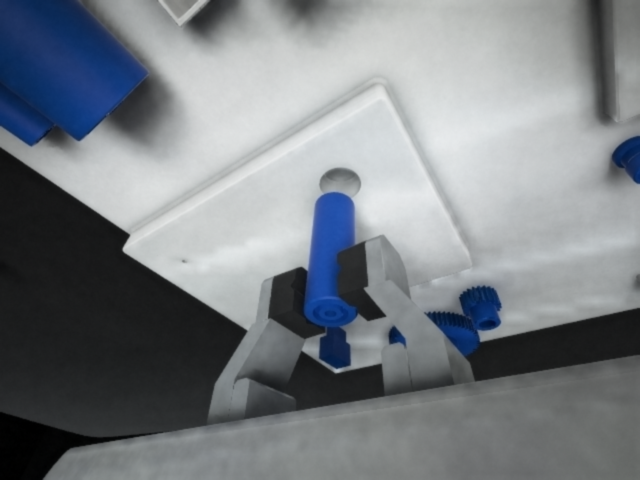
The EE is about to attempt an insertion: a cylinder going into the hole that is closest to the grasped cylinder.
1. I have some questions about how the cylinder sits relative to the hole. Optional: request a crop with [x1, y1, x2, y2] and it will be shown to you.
[230, 130, 430, 330]
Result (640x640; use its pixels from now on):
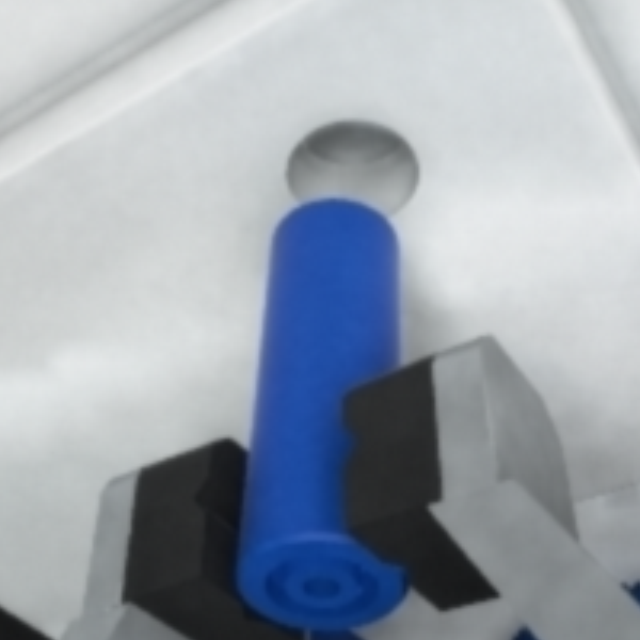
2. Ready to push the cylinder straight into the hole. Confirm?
No. Move the cylinder 2.1 mm right and 4.0 mm closer to the camera. Then slide it straight in.
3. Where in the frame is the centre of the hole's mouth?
(352, 176)
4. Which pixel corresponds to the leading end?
(334, 248)
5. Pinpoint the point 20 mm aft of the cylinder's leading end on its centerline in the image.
(330, 362)
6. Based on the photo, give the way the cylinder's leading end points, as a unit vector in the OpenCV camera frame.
[0.06, -0.71, 0.70]
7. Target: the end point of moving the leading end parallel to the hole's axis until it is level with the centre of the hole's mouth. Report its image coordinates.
(335, 201)
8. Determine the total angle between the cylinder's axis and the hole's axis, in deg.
2
